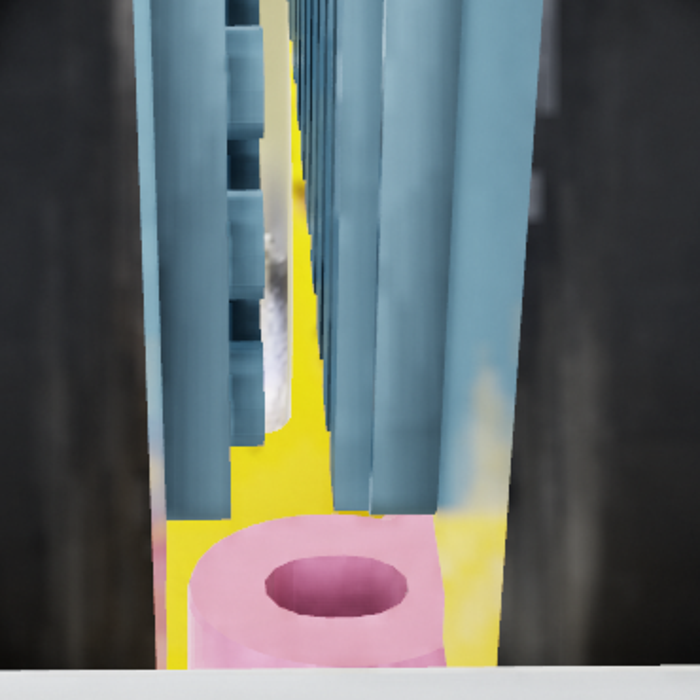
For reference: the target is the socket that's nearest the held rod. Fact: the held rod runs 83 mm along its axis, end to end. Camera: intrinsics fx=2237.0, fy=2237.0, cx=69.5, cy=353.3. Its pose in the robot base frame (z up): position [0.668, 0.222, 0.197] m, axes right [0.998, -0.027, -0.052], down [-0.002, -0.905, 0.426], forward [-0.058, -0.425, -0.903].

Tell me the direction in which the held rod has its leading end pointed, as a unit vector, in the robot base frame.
[0.00, -0.99, -0.13]
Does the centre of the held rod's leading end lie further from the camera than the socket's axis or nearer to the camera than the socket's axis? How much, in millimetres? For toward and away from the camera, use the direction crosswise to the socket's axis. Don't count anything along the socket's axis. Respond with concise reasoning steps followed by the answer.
Leading end at (262, 420), socket at (336, 585)
Gap along the axis ≈ 13.5 mm
Pushed straight in, it lands at (260, 610)
Its miss has a component of 27.2 px nearer to the camera
Scale that way ≈ 8.19 px/mm
Offset = 27.2 / 8.19 = 3.3 mm
Answer: nearer, 3.3 mm
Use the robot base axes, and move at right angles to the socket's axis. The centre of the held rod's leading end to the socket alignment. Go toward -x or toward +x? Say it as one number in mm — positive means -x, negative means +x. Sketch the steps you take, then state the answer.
Move to the right ≈ 4.8 mm, along [1.00, 0.00, 0.05]
Move further from the camera ≈ 3.3 mm, along [0.05, 0.00, -1.00]
x: 4.8 × 1.0 + 3.3 × 0.05 = 5.0 mm
Answer: -5.0
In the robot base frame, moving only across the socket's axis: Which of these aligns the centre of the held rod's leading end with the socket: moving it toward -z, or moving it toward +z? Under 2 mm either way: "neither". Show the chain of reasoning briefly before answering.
Move to the right ≈ 4.8 mm, along [1.00, 0.00, 0.05]
Move further from the camera ≈ 3.3 mm, along [0.05, 0.00, -1.00]
z: 4.8 × 0.05 + 3.3 × -1.0 = -3.1 mm
Answer: -z
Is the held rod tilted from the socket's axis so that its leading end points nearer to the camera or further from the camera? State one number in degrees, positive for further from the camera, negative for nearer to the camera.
+7
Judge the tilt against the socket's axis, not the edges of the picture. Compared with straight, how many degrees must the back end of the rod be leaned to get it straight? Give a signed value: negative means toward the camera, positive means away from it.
+7°
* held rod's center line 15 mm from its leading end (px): (265, 203)
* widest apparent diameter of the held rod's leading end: 55 px
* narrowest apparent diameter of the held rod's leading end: 31 px
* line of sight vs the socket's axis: 59°
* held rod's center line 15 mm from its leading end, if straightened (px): (265, 189)
